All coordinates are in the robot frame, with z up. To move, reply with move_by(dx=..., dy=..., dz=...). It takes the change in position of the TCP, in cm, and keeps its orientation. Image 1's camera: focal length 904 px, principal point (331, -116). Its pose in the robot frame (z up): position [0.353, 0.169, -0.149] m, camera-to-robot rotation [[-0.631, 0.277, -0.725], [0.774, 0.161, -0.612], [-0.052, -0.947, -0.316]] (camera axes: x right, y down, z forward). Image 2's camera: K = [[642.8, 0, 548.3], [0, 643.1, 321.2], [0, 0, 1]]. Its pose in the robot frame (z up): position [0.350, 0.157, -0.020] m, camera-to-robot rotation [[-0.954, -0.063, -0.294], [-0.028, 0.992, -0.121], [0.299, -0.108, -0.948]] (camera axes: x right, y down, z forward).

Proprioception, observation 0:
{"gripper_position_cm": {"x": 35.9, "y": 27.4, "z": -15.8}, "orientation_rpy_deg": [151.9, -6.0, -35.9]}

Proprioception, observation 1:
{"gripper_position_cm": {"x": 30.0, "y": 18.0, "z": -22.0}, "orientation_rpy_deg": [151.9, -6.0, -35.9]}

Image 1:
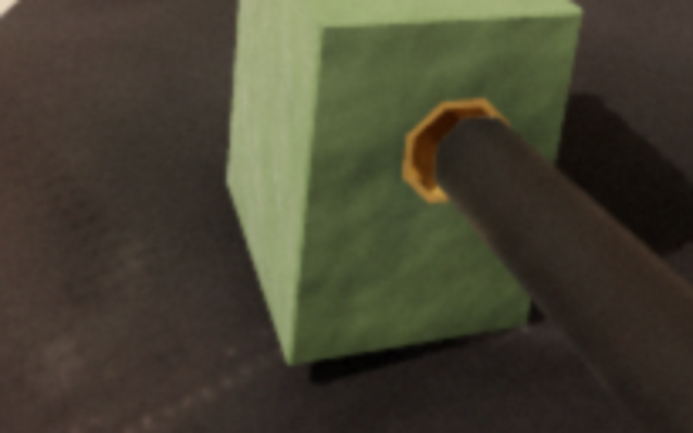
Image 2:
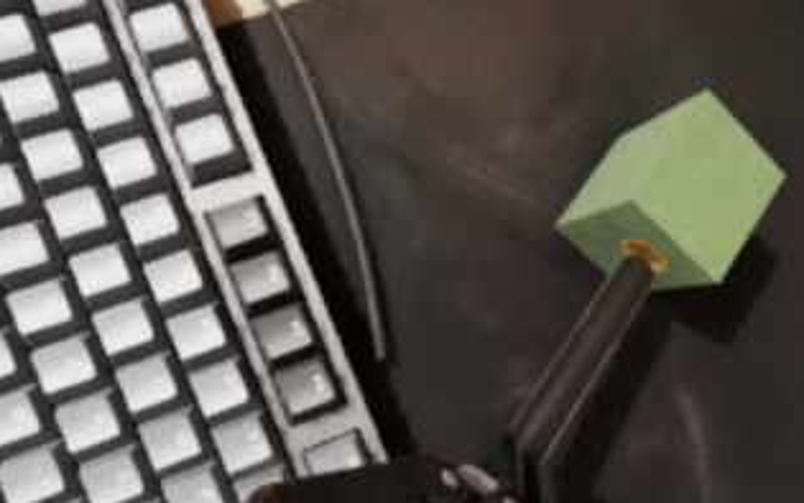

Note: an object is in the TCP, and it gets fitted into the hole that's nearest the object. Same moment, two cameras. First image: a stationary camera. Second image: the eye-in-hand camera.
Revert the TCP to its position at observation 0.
move_by(dx=5.9, dy=9.4, dz=6.2)
